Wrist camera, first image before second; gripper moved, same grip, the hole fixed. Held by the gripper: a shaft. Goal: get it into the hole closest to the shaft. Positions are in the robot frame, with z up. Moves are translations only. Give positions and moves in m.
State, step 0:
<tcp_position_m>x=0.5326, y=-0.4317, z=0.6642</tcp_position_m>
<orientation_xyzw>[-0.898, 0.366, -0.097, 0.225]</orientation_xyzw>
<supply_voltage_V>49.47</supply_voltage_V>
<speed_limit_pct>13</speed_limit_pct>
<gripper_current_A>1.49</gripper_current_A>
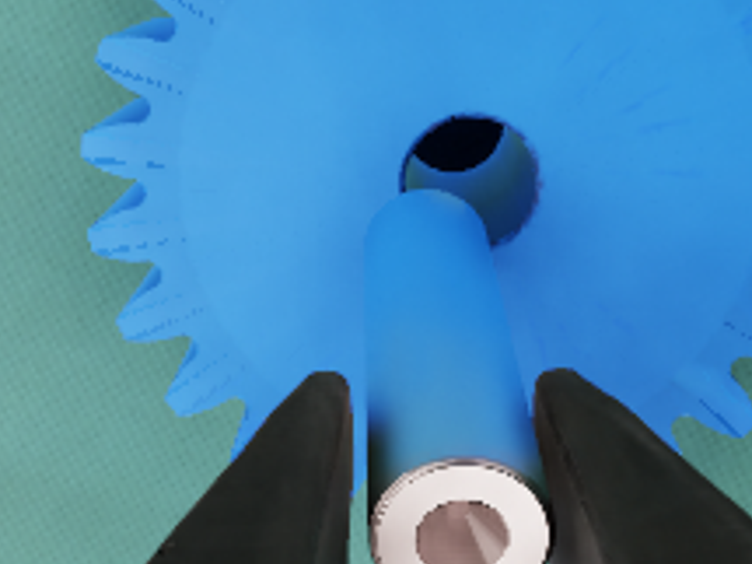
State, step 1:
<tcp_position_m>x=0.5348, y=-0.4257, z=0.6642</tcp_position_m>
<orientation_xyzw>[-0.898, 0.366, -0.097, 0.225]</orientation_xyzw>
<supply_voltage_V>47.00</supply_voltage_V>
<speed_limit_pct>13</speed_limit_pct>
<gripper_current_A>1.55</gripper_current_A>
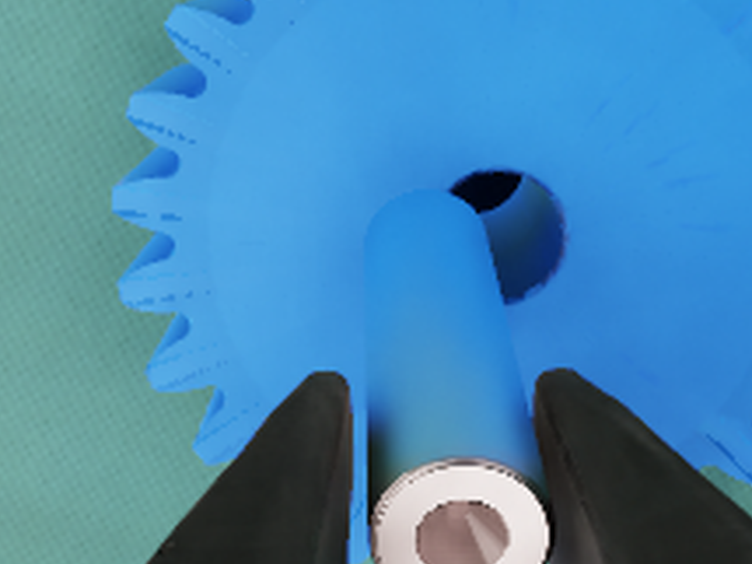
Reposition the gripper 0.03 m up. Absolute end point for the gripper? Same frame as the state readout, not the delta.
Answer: x=0.5348, y=-0.4257, z=0.6942
